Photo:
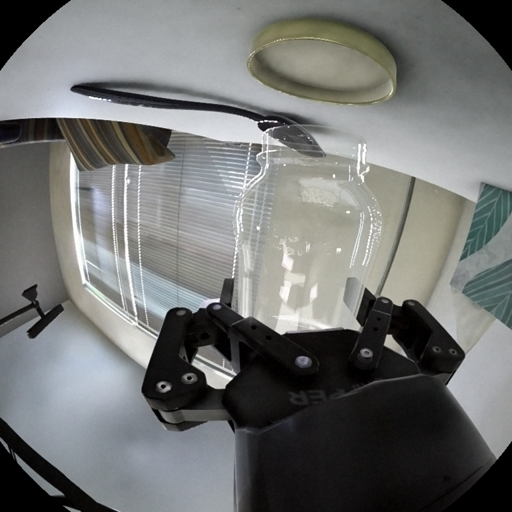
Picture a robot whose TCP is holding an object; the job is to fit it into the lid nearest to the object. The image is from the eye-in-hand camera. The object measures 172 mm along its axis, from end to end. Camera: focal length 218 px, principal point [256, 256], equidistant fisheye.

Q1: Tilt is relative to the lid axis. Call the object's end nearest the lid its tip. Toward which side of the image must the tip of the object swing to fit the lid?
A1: Right
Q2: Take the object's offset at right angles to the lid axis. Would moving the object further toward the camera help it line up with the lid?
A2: Yes
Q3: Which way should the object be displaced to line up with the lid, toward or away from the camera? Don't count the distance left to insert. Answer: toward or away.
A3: toward
